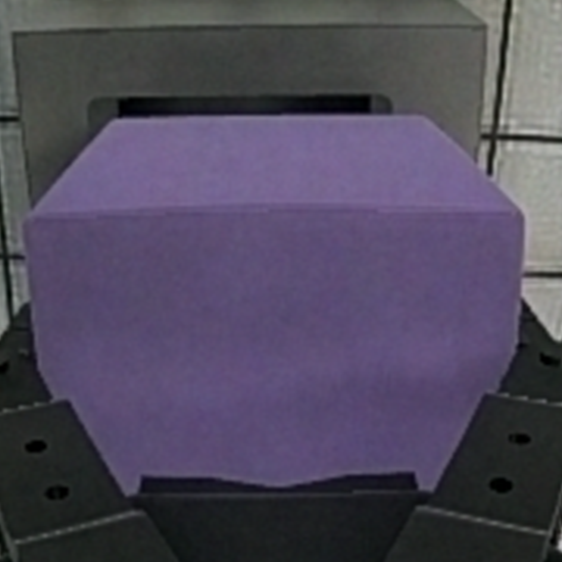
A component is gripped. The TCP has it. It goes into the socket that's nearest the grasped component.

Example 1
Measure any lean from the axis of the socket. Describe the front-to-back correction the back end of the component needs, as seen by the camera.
Leaning away from the camera
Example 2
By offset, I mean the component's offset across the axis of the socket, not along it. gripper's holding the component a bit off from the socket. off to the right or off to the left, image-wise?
to the right
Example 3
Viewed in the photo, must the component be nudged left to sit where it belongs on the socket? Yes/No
Yes
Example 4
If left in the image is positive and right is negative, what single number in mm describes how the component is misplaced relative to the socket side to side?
-7 mm
